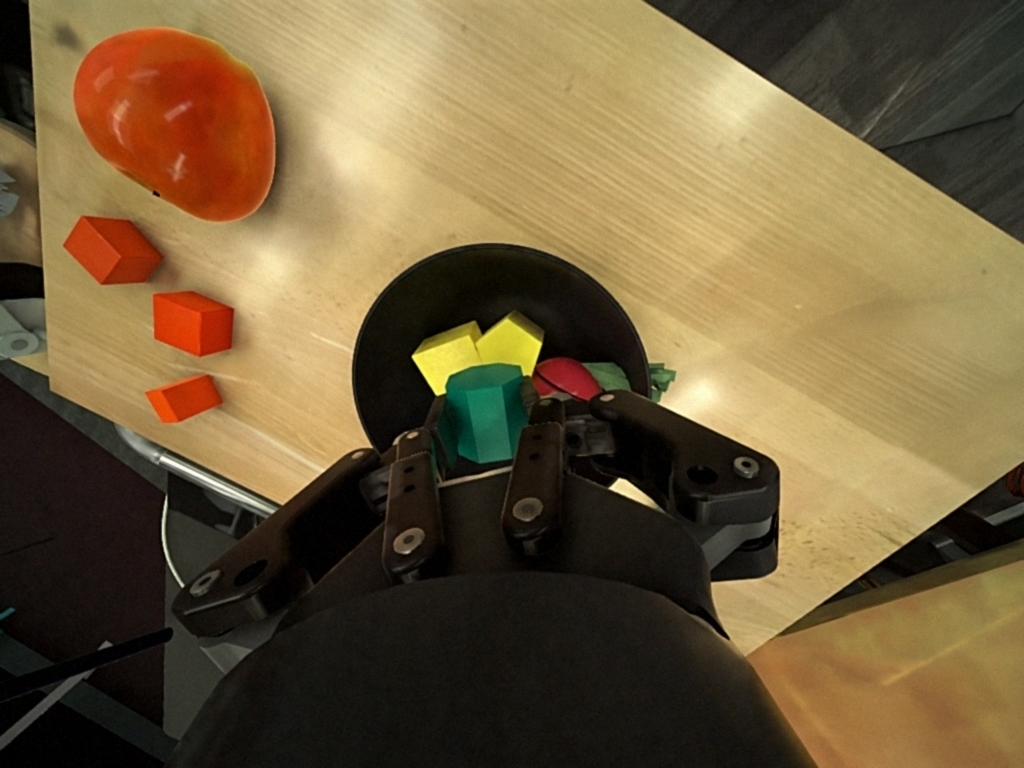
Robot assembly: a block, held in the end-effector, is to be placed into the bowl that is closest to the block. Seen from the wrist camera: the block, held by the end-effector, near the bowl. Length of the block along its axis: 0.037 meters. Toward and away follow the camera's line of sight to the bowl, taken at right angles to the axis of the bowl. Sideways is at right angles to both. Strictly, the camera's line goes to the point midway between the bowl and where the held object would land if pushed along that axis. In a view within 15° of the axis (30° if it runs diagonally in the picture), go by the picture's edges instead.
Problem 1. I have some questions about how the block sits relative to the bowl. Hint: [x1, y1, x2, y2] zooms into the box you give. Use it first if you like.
[120, 50, 700, 630]
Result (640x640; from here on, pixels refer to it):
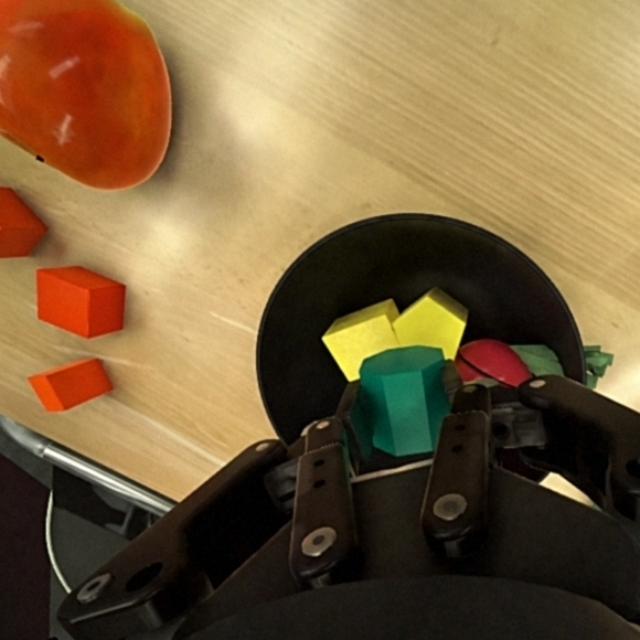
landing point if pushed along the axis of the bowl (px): (410, 378)
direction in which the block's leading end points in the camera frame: [-0.06, -0.33, 0.94]
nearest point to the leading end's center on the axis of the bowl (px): (411, 394)
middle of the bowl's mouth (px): (413, 391)

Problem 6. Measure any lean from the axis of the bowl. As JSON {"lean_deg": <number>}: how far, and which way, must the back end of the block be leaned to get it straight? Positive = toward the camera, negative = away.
{"lean_deg": -5}

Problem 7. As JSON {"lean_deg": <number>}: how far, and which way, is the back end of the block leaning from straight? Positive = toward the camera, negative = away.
{"lean_deg": 5}
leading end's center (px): (408, 381)
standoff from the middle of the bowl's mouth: 4 mm

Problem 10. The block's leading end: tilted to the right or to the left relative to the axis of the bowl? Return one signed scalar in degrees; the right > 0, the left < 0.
-9

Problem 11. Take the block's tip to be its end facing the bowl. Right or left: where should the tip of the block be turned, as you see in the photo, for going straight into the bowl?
right

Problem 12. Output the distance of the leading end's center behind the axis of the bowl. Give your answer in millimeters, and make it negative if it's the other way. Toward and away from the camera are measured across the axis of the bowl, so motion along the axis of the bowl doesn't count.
-6

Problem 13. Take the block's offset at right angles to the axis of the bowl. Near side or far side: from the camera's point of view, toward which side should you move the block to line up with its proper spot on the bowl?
Far side
